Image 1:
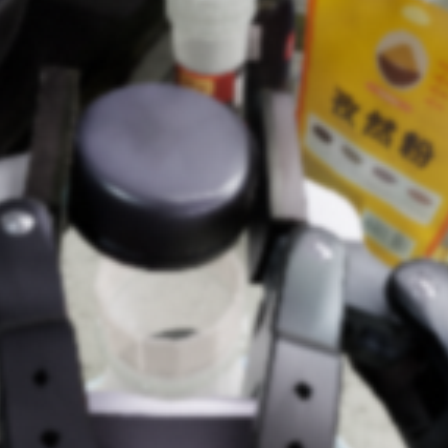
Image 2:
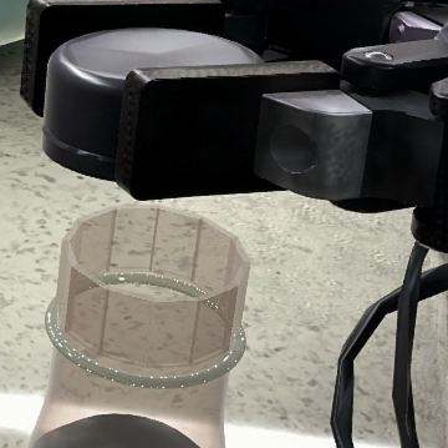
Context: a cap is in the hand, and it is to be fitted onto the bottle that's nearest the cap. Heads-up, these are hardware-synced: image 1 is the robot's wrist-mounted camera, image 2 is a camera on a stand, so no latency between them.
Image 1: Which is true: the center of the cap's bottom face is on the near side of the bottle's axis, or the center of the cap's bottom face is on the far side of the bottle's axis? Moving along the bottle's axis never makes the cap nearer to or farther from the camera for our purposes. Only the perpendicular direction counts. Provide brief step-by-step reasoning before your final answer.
Image 1: lower end at (157, 197), bottle at (170, 279)
Image 2: lower end at (154, 147), bottle at (156, 251)
Let g be the gap along the axis, d the offset away from image 1's camera, and s the offset to the right in image 1
s ≈ -2.3 mm
In image 1 it looks 17.7 mm out along the axis: 0.59 g + 0.81 d + 0.01 s = 17.7
In image 2 it looks 18.5 mm out along the axis: 0.86 g - 0.24 d + 0.45 s = 18.5
Solving: g = 24.0 mm, d = 4.4 mm
So: far side
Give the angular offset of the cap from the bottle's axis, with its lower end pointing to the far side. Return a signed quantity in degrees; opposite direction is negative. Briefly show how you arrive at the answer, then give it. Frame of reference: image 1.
If it were straight, the cap would be seen about 42° from end-on
It's seen about 43° from end-on
Its top leans 43 - 42 = 1° to the far side, so its lower end points to the near side
So: -1
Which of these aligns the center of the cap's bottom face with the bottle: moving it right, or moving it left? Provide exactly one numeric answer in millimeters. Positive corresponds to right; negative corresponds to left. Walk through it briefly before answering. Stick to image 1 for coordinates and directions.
Lower end at (157, 197), bottle at (170, 279)
Gap along the axis ≈ 23.9 mm
Pushed straight on, it lands at (160, 264)
Its miss has a component of 9.7 px left
Scale that way ≈ 4.19 px/mm
Offset = 9.7 / 4.19 = 2.3 mm
So: 2.3
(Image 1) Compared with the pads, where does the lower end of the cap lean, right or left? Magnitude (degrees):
0°
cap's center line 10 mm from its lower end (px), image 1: (163, 165)
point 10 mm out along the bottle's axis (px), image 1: (169, 252)
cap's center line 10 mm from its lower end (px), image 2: (156, 95)
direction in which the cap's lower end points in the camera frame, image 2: [-0.02, 0.95, 0.31]
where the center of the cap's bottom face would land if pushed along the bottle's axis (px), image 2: (140, 260)
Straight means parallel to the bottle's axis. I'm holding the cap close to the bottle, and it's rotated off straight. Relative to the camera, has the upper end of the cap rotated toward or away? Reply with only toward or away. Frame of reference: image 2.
away
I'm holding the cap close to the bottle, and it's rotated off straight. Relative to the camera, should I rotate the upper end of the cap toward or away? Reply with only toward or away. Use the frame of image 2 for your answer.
toward
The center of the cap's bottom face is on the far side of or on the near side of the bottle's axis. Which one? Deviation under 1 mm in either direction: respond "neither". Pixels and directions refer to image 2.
near side
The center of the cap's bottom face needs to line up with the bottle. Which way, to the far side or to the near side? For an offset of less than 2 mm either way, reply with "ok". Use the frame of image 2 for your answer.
far side
